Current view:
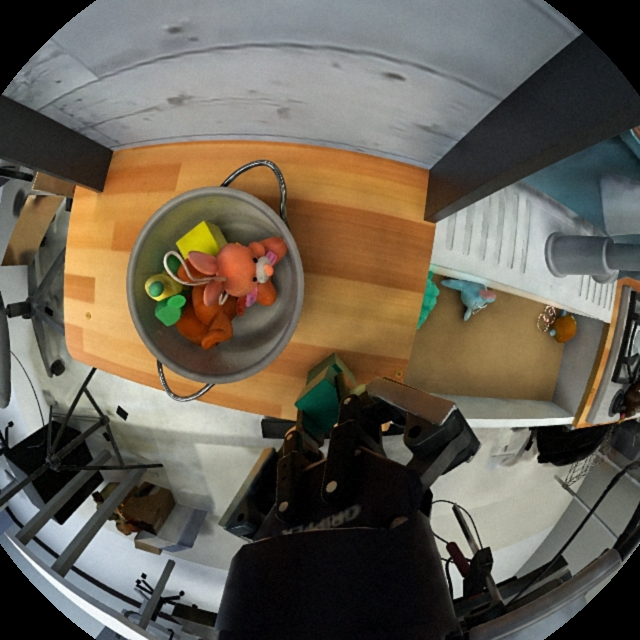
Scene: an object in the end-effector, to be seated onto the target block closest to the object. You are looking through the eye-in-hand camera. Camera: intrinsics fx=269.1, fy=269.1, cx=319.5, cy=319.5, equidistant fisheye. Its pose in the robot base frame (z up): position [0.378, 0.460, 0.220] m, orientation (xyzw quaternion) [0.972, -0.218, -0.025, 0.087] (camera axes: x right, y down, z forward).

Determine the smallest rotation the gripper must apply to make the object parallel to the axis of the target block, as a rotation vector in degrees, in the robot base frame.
[5, 6, 0]

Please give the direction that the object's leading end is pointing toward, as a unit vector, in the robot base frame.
[0.10, -0.09, -0.99]

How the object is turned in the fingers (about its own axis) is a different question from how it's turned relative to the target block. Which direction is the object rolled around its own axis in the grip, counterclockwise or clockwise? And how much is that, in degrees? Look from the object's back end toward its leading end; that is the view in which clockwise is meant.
6 degrees counterclockwise

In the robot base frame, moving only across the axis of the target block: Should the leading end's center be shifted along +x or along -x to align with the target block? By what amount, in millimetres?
2 mm +x

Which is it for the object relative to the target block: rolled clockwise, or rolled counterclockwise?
counterclockwise

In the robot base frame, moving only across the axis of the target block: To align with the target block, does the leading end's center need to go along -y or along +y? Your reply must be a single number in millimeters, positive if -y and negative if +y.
1

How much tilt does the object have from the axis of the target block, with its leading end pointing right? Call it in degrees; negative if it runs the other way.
7
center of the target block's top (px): (332, 388)
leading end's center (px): (329, 390)
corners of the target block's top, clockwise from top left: (305, 385), (336, 363), (358, 390), (328, 411)
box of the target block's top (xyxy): [305, 363, 358, 411]
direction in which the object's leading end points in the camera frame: [0.14, -0.14, 0.98]
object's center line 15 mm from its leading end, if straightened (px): (329, 399)
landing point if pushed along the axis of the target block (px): (329, 388)
